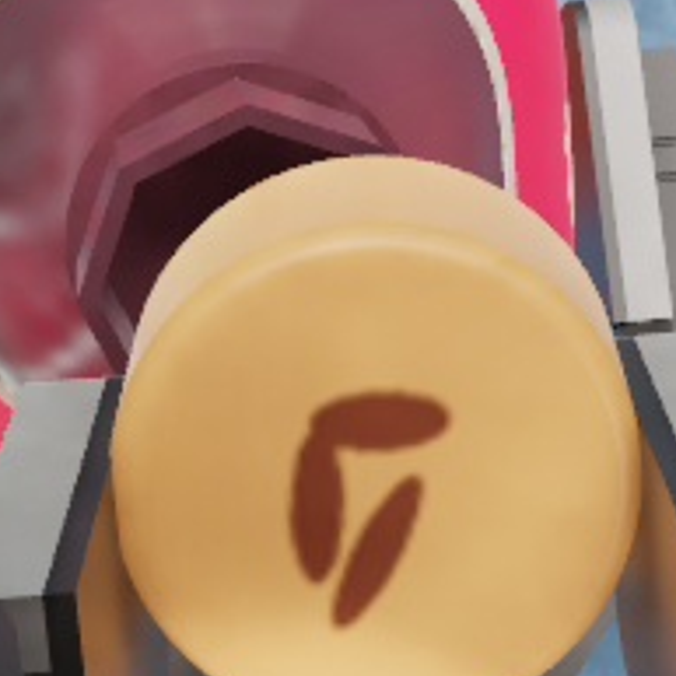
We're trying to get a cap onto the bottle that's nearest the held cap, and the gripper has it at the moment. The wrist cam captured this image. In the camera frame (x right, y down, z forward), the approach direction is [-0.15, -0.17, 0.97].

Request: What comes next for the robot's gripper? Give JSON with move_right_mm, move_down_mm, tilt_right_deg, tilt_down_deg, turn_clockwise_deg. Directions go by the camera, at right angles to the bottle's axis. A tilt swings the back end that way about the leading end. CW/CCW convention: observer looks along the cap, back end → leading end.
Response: {"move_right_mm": -5.7, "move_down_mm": -3.2, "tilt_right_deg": 6, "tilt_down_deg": -3, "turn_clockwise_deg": 0}

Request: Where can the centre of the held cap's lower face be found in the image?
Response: [374, 393]

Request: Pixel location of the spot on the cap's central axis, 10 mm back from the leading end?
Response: [375, 444]

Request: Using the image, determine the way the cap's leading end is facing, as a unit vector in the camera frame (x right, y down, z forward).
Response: [-0.04, -0.22, 0.98]

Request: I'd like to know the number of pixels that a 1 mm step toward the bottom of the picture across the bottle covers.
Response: 14.3

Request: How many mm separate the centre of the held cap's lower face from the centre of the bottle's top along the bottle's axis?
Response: Hard to tell when looking along the axis: roughly 16 to 35 mm. A side view would help.

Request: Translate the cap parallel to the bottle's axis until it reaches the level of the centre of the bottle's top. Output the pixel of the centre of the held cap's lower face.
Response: [344, 327]
